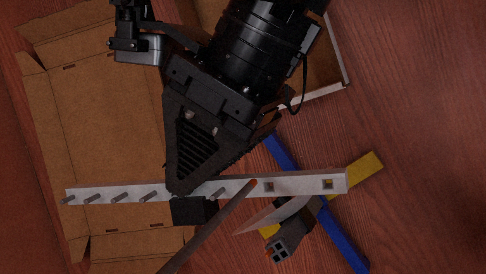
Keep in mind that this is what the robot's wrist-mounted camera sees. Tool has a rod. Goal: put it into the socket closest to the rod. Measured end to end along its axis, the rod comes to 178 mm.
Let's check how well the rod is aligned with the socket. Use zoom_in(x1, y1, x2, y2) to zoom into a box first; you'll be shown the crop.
zoom_in(220, 140, 320, 240)
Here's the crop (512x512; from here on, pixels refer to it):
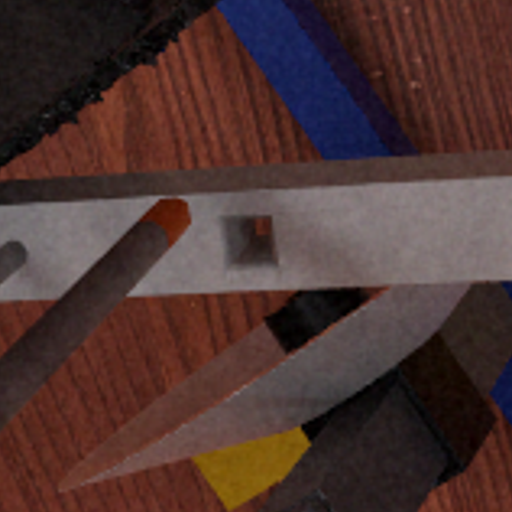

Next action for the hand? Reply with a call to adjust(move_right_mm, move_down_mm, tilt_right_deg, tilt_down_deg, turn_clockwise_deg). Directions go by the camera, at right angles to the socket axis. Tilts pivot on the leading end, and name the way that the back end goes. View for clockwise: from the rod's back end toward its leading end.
adjust(5.1, 8.2, -1, -1, 0)

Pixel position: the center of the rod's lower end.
(180, 207)

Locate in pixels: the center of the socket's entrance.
(248, 242)

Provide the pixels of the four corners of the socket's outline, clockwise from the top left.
(222, 220), (268, 217), (274, 264), (229, 266)

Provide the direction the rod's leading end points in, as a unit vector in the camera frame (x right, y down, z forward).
[0.30, -0.19, 0.93]

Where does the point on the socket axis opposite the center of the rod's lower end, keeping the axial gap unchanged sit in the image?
(218, 273)

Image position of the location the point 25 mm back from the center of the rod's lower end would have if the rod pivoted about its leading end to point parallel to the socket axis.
(117, 263)

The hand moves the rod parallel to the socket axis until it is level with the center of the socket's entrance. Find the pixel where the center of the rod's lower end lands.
(212, 179)
